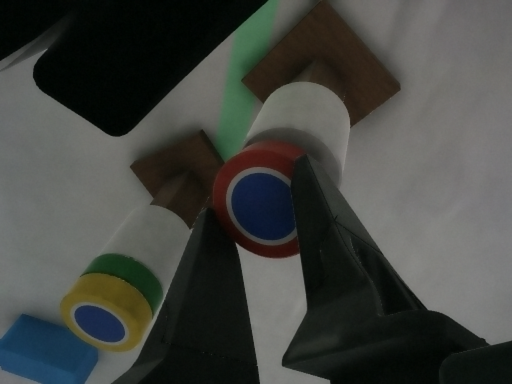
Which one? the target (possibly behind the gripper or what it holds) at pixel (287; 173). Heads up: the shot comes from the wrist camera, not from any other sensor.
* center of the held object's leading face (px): [277, 193]
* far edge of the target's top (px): [273, 213]
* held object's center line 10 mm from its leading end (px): [267, 204]
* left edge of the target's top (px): [236, 156]
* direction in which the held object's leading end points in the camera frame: [0.38, -0.37, 0.85]
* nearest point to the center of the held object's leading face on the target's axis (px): [283, 184]
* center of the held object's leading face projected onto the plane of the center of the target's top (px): [281, 182]
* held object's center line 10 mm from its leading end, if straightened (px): [271, 209]
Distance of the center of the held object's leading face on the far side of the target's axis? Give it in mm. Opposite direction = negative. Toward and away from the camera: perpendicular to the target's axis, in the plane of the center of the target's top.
4.7
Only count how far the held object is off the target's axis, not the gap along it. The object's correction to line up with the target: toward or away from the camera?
Toward
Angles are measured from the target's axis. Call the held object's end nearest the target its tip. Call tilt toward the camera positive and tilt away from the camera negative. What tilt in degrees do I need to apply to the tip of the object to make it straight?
+8°
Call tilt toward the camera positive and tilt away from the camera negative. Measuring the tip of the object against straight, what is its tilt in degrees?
-8°
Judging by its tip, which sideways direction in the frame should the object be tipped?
Left
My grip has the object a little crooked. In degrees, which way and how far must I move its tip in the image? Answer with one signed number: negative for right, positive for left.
12°
